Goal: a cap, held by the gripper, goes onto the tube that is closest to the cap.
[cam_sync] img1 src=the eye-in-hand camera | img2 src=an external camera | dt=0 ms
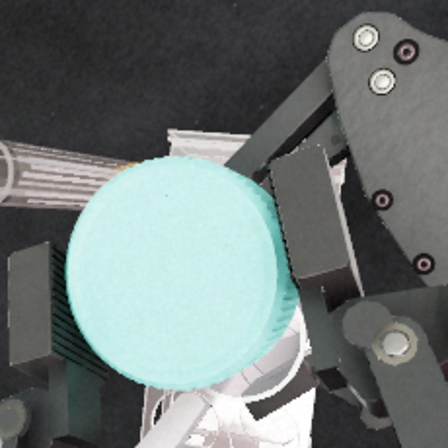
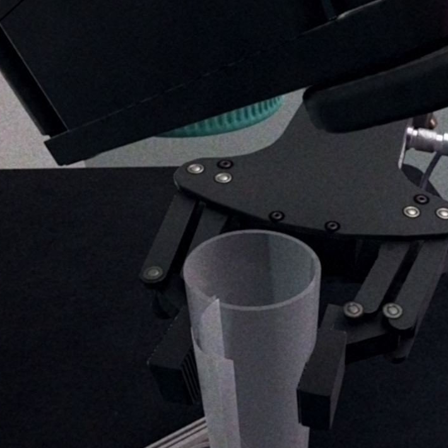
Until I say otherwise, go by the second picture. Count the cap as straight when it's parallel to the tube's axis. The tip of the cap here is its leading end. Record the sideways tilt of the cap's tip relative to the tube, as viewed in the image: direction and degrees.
Right, 4°

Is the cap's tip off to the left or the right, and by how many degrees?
The right, 4°

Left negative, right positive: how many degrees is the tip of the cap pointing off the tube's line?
4°

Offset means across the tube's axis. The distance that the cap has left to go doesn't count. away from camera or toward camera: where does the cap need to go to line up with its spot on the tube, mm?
toward camera, 10 mm

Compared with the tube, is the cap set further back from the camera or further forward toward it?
Further back

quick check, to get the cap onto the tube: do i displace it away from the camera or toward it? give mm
toward the camera, 10 mm

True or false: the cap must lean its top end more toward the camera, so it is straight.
False

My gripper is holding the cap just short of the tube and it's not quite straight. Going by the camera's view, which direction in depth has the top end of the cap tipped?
Toward the camera

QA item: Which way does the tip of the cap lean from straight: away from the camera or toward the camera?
The tip leans 2° away from the camera.

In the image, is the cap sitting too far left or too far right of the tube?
Left
